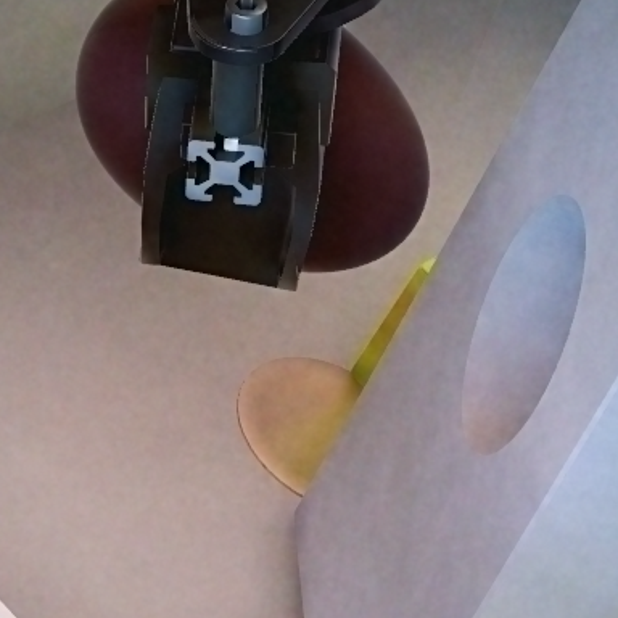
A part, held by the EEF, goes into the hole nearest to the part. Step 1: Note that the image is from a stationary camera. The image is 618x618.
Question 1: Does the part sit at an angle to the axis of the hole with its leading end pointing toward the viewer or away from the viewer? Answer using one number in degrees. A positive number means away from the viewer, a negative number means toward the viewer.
10
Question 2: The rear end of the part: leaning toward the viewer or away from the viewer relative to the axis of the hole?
toward
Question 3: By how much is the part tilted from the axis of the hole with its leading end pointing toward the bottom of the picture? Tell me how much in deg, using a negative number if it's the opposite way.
12
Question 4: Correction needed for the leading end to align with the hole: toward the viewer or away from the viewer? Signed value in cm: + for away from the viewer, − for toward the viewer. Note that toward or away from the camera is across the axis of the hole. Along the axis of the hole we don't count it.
-2.67
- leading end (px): [408, 221]
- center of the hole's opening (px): [522, 324]
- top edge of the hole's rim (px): [567, 194]
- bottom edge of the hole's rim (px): [477, 454]
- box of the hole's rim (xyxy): [461, 194, 585, 454]
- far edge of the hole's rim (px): [480, 309]
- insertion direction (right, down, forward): [0.92, 0.30, 0.26]
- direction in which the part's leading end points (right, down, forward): [0.78, 0.46, 0.41]
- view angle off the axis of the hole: 71°
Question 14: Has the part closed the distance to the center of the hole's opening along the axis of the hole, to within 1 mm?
no
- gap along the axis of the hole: 1.32 cm
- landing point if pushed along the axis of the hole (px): [486, 248]
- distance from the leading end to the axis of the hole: 2.81 cm
